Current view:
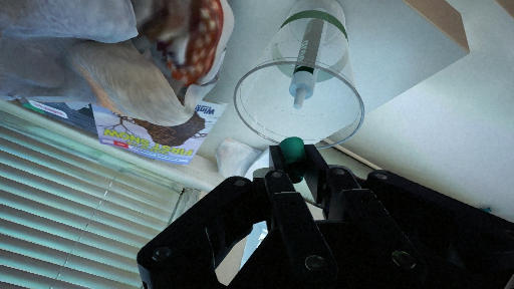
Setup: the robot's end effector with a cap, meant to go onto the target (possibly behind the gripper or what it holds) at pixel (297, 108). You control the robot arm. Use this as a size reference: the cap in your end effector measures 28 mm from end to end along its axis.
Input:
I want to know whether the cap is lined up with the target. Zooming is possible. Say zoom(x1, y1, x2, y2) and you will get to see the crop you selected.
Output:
zoom(210, 80, 340, 210)
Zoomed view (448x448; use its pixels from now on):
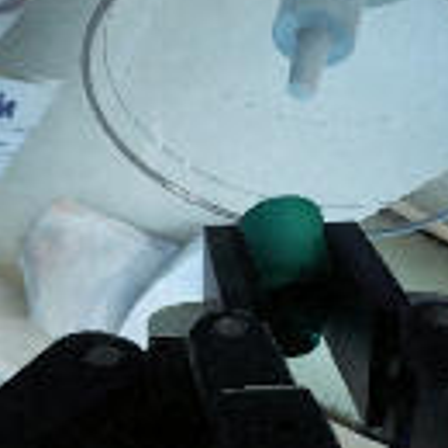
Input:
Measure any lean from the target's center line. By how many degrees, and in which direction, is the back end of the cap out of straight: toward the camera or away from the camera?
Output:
7.9°, toward the camera
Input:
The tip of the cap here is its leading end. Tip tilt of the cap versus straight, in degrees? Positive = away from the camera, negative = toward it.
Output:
+7.9°
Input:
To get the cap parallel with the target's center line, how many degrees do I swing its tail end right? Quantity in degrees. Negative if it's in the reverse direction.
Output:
-15.1
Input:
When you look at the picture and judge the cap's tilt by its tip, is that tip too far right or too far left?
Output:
The tip is too far left.
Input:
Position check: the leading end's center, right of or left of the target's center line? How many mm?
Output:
right, 1.4 mm
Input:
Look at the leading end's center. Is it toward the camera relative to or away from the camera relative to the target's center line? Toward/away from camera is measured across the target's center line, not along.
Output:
away
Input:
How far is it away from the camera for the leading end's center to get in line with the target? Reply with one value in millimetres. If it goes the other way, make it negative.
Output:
-8.7
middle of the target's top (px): (299, 96)
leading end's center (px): (278, 222)
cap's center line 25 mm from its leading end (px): (291, 332)
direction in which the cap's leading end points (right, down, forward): [-0.01, -0.78, 0.62]
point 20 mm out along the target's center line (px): (281, 175)
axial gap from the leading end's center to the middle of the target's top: 25.0 mm
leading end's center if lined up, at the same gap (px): (276, 197)
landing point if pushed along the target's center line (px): (300, 123)
